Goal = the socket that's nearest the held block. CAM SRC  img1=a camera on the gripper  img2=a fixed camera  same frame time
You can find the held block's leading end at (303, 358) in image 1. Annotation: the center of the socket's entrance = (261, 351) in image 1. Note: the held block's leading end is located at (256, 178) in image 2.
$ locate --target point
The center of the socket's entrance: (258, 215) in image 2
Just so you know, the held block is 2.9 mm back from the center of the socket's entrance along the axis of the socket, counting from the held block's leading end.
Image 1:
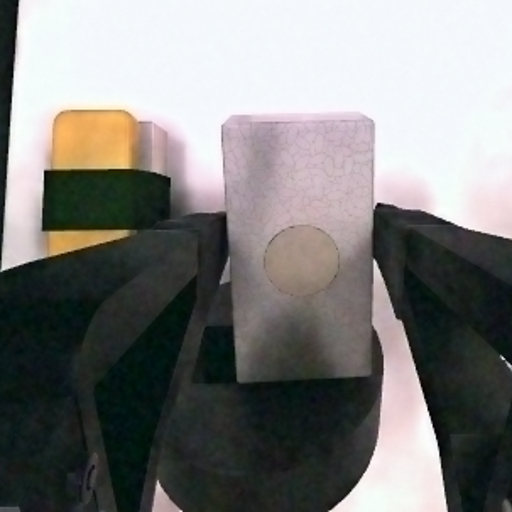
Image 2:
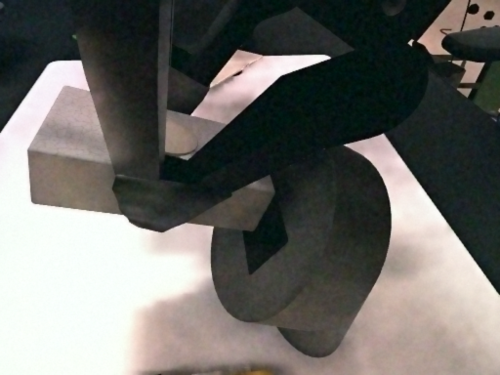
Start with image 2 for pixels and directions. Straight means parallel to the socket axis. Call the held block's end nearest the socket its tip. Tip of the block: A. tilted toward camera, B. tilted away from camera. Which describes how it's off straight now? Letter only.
A
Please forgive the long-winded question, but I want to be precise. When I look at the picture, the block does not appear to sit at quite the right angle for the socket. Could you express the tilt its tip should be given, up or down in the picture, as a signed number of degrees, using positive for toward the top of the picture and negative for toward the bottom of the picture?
-10°
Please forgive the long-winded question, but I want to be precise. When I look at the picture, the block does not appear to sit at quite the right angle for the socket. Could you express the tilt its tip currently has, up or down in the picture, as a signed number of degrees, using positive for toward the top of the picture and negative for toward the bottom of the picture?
+10°
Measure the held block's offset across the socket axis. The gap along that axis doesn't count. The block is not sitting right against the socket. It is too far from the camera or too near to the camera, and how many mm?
Too far from the camera, by 6.3 mm.
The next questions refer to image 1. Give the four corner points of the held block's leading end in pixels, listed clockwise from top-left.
(242, 341), (360, 335), (372, 378), (236, 385)
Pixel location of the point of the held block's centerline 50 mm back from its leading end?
(299, 190)
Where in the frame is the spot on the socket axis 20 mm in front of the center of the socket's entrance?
(257, 299)
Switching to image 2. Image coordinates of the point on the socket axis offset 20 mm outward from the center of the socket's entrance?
(211, 199)
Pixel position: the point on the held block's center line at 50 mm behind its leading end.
(116, 152)
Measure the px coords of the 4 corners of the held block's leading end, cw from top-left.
(258, 130), (277, 192), (254, 232), (241, 168)
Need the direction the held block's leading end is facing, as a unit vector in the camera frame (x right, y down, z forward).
[0.92, 0.16, 0.35]
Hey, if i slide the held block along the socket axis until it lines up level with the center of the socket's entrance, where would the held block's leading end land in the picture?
(262, 181)
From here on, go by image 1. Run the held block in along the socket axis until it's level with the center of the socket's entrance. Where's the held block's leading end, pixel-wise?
(303, 365)
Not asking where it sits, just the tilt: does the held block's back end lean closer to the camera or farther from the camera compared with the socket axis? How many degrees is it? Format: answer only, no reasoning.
Farther, 13°
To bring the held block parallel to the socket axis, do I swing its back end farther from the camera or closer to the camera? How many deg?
Closer, 13°
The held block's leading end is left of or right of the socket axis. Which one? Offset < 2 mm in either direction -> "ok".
Right
